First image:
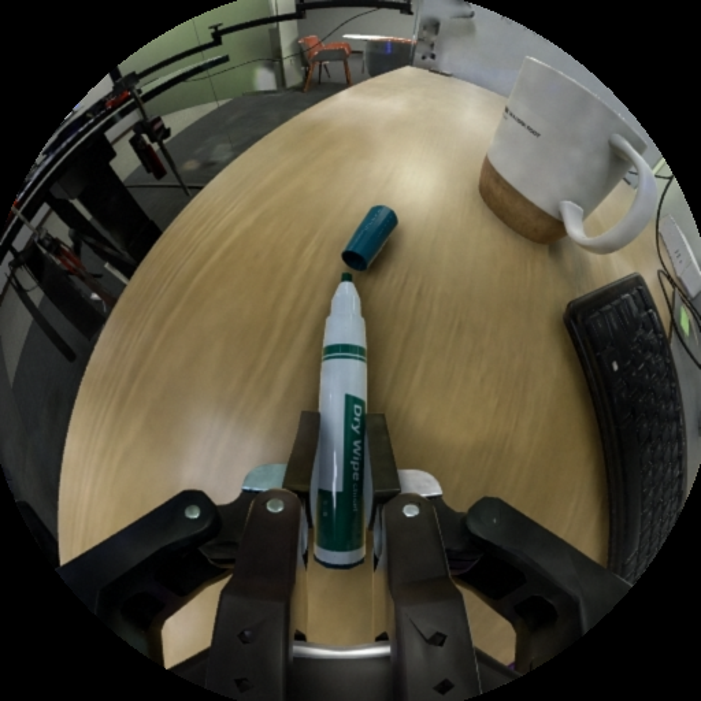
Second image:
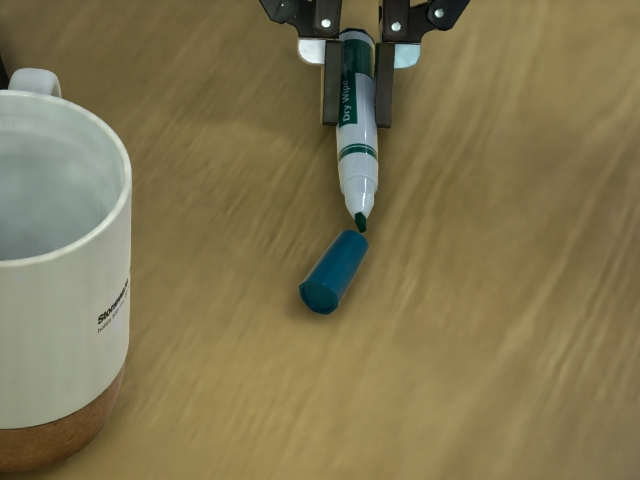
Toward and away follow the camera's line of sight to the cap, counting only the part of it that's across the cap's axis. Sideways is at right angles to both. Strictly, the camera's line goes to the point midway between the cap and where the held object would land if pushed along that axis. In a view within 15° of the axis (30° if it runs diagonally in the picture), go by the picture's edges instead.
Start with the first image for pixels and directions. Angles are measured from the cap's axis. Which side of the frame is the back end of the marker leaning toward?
Right
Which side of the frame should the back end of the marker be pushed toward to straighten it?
Left
